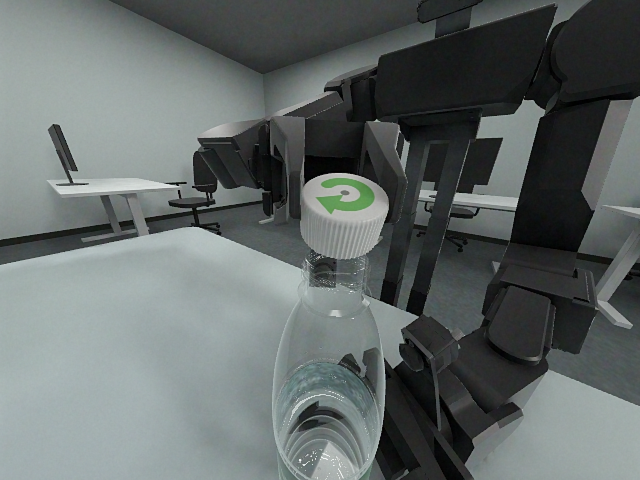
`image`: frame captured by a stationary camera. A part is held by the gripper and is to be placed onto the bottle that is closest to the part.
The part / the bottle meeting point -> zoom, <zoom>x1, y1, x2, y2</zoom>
<zoom>280, 160, 410, 290</zoom>
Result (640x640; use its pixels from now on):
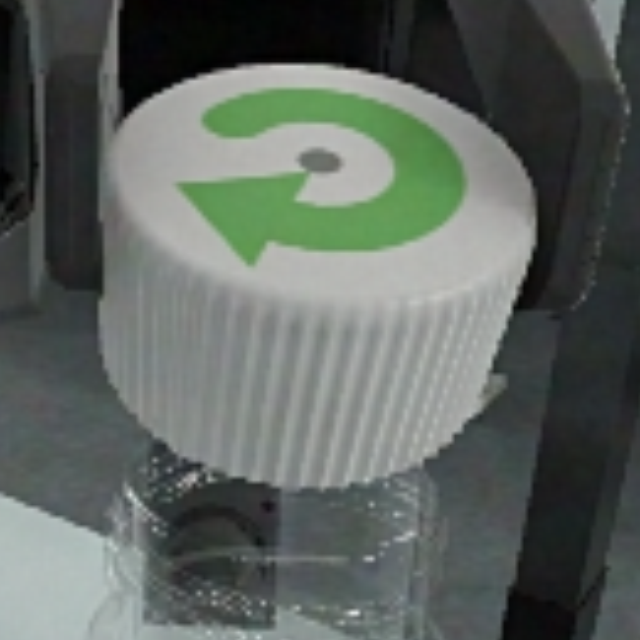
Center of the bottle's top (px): [277, 477]
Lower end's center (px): [291, 338]
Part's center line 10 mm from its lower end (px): [306, 242]
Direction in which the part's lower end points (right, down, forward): [-0.04, 0.68, 0.73]
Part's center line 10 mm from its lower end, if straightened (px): [299, 218]
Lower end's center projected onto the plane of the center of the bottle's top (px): [282, 461]
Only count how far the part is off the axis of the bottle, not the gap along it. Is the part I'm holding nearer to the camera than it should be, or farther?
It's farther than it should be.
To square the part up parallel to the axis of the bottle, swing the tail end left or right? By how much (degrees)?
Left, 4 deg
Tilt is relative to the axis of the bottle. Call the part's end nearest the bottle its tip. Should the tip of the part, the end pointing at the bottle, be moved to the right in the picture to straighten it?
Yes
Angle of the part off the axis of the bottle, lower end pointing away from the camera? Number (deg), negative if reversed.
25
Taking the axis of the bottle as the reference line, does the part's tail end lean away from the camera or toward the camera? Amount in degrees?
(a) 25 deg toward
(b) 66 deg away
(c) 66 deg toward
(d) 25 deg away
a
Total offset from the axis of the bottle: 3.2 mm
